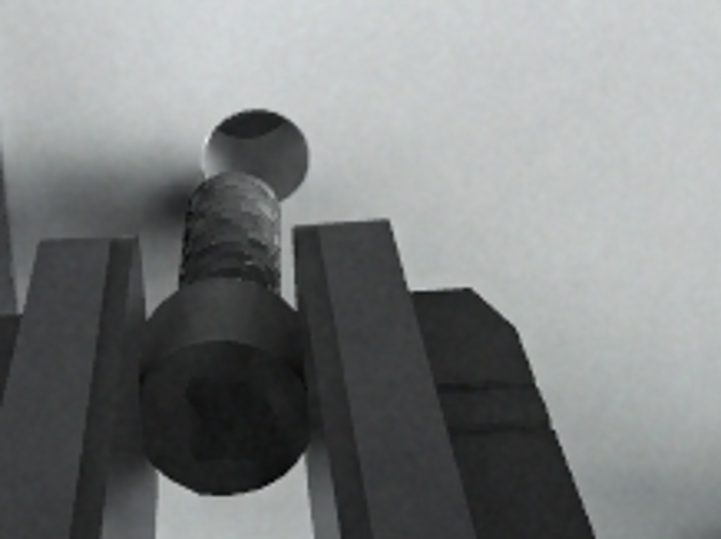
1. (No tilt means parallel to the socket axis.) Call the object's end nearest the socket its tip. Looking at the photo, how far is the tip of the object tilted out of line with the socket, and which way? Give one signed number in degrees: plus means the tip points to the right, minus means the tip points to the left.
4°

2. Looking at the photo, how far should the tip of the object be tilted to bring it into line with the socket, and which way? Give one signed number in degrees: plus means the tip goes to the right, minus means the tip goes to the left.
-4°

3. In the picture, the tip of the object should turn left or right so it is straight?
left

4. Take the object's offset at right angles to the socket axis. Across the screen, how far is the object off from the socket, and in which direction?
2.4 mm to the left

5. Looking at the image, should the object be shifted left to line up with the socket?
No

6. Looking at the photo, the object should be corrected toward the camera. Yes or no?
Yes

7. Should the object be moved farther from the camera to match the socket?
No
